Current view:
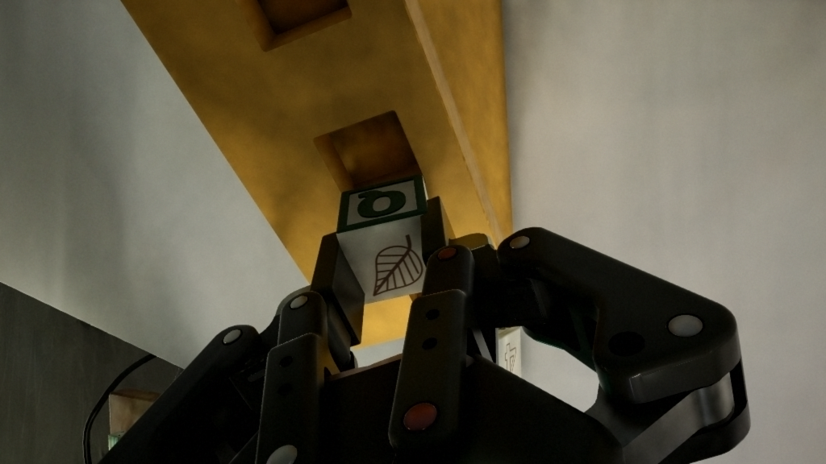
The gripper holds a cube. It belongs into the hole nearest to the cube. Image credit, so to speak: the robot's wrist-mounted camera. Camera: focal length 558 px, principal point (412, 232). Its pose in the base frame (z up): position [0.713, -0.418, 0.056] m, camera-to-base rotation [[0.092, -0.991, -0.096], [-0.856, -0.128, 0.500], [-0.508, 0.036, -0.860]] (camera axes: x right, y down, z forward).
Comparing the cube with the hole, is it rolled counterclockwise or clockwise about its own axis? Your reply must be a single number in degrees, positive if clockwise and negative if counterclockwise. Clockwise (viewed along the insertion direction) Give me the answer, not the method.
8

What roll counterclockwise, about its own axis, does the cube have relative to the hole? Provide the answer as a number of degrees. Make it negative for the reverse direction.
-8

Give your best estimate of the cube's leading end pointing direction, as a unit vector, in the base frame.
[0.41, 0.54, -0.73]

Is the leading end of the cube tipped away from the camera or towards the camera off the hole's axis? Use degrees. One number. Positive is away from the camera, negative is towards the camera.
8

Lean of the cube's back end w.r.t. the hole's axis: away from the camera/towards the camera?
Towards

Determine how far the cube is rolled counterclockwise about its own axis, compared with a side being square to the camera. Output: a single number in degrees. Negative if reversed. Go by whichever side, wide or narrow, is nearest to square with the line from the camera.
12

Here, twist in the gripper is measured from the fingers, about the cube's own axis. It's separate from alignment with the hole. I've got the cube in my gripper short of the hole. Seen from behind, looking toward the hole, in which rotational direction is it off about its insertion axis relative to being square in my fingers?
Clockwise

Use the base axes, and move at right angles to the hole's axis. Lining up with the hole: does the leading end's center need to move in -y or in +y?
+y

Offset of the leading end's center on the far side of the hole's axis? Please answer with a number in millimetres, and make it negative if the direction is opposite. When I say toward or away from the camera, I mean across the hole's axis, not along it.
13.2

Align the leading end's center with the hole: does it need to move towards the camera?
Yes

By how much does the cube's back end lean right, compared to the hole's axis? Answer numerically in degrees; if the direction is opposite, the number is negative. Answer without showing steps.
3

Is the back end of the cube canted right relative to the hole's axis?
Yes

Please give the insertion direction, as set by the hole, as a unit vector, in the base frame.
[0.52, 0.45, -0.72]

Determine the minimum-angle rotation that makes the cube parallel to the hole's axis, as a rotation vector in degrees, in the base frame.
[-3, -5, -6]
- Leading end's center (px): (391, 217)
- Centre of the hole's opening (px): (370, 161)
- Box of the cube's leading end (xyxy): [340, 172, 438, 258]
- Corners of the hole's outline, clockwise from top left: (311, 138), (394, 109), (427, 183), (349, 208)
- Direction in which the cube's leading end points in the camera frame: [-0.05, -0.50, 0.86]
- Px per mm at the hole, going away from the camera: 2.3
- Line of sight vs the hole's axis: 30°
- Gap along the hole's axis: 15.5 mm
